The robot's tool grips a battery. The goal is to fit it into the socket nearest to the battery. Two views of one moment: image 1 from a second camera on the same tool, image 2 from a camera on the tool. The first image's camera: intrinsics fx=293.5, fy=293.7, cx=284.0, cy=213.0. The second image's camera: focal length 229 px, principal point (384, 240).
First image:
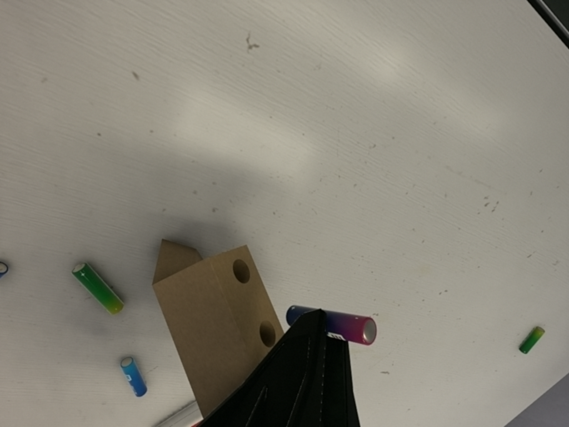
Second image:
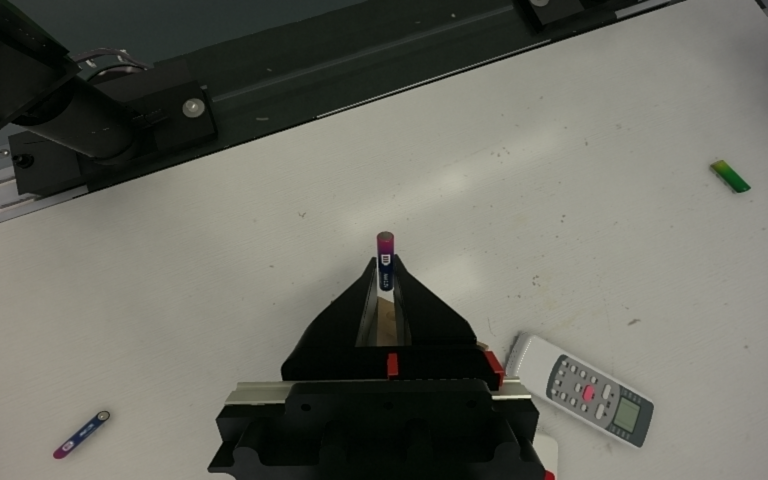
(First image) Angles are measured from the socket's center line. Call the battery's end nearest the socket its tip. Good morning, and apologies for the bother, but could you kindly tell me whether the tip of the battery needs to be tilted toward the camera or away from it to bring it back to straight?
Toward

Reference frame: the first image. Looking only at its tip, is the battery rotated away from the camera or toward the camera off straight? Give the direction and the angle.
Away from the camera, 20°

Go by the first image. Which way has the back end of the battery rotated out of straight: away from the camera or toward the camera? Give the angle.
Toward the camera, 20°

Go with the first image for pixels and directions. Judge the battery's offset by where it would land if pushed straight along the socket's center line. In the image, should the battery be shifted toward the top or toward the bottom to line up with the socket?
Toward the bottom

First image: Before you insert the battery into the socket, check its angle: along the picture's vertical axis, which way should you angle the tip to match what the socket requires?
Down

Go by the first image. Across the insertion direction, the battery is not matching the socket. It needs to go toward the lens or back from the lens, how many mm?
Back from the lens, 6 mm.
